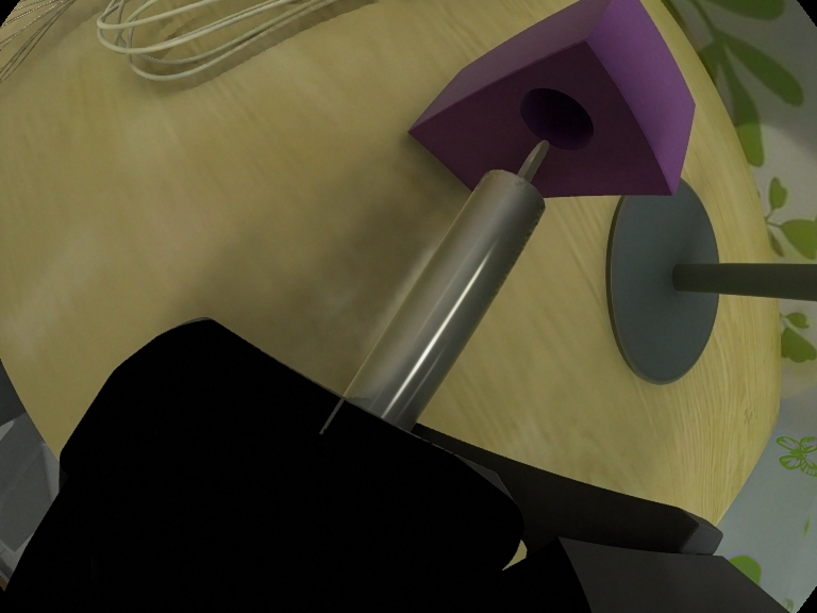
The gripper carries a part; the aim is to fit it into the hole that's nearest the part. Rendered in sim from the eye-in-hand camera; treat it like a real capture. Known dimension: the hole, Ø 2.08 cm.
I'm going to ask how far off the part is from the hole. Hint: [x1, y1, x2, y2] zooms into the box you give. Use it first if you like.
[350, 0, 700, 350]
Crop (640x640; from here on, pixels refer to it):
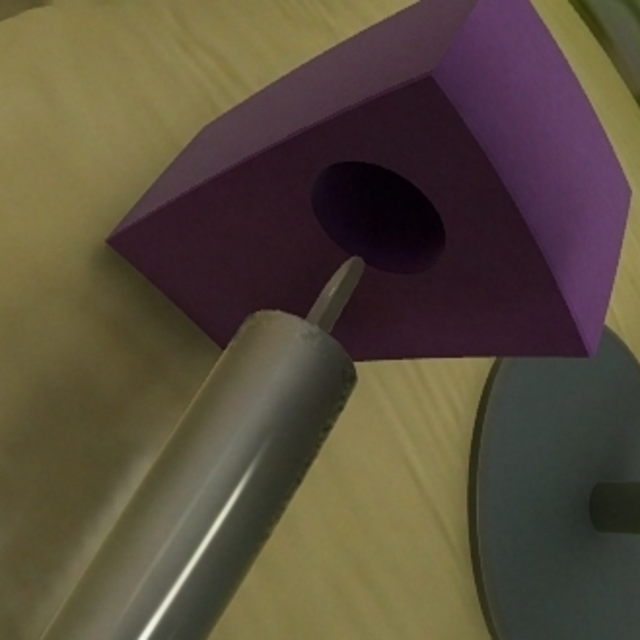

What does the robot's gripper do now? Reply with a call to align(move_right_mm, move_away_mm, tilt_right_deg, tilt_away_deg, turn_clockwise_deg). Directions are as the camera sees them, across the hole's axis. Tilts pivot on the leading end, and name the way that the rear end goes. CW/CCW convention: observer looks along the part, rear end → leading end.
align(-0.2, -8.2, -1, -1, 0)
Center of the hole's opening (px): [376, 220]
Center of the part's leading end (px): [353, 262]
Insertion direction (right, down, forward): [0.55, -0.83, 0.06]
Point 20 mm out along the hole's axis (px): [318, 316]
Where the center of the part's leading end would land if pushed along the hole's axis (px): [359, 251]
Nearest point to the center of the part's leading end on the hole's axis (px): [369, 231]
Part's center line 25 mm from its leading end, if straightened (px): [277, 385]
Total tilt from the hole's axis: 1 degree
